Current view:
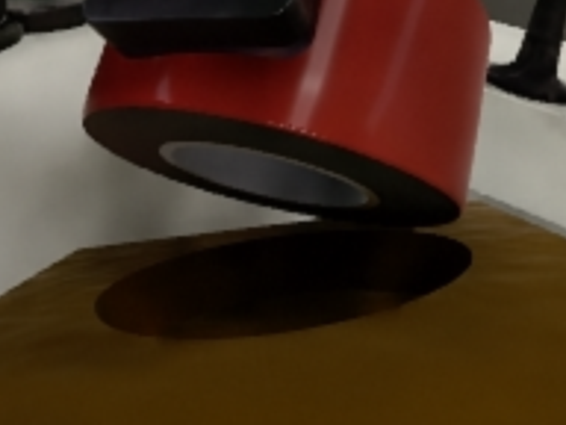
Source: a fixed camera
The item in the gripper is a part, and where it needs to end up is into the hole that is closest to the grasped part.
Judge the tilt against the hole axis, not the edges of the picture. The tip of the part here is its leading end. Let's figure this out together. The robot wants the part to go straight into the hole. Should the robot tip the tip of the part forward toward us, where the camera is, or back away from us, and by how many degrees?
Back away from us, 16 degrees.

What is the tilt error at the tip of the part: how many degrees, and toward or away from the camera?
16° toward the camera

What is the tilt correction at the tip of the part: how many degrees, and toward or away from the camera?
16° away from the camera

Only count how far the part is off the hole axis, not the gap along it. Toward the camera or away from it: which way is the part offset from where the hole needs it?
Toward

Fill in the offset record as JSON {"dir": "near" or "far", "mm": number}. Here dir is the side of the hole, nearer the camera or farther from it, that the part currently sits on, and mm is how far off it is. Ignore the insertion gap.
{"dir": "near", "mm": 3.2}

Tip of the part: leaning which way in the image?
Left
